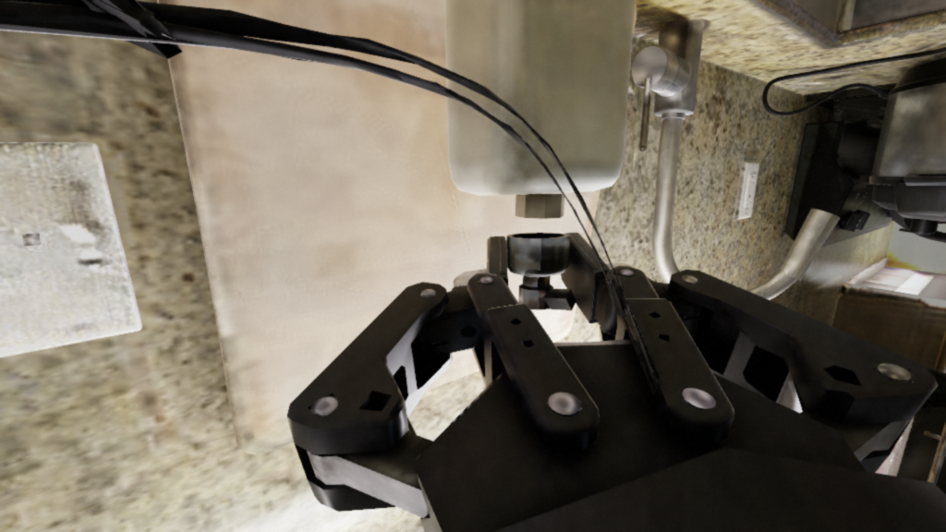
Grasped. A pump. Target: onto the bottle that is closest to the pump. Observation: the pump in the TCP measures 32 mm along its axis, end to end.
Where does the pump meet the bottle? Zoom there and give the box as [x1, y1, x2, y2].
[450, 190, 580, 320]
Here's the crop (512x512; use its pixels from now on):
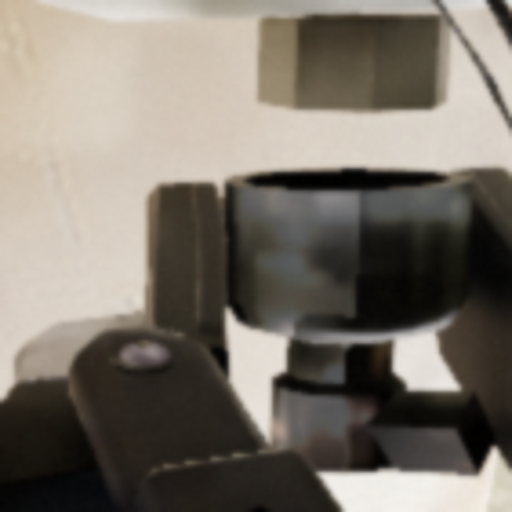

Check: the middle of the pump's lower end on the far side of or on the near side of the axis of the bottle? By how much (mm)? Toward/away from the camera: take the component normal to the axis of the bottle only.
Hard to tell from this view: somewhere between 12.0 mm to the near side and 4.0 mm to the far side. A closer look or another angle would help.

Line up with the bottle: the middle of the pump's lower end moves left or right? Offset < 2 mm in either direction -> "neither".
neither

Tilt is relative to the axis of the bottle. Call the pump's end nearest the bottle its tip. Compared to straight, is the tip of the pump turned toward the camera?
No

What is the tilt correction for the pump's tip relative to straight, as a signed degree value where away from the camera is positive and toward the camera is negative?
-1.6°

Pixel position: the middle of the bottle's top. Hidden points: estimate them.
(352,101)

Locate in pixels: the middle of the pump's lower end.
(345,173)

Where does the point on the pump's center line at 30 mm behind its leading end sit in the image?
(335,452)

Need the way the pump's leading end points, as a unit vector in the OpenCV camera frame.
[0.00, -0.98, -0.20]

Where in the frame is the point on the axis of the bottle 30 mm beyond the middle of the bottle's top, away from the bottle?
(342,379)

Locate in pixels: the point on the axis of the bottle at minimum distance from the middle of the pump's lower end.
(349,169)

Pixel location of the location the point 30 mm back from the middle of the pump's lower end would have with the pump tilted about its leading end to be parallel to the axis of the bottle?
(336,450)

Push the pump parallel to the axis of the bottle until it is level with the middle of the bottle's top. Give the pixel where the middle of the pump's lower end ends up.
(348,104)
